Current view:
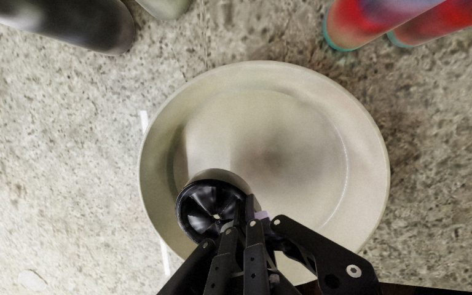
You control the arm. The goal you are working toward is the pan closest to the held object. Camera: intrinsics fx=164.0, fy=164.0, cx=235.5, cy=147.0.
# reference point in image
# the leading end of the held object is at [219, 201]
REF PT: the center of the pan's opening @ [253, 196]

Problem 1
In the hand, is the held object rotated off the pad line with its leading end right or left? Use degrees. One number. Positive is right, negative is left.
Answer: 1
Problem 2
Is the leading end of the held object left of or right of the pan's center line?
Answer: Left
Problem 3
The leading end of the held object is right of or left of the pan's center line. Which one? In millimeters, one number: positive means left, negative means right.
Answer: 37.8
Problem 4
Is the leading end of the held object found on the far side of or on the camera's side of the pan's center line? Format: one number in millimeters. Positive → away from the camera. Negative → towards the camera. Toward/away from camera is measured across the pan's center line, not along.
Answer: 15.3
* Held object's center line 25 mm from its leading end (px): [214, 215]
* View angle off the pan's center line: 31°
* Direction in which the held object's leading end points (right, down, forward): [0.12, -0.28, 0.95]
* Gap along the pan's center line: 0.4 mm
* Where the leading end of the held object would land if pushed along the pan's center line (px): [219, 201]
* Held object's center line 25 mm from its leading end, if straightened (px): [214, 214]
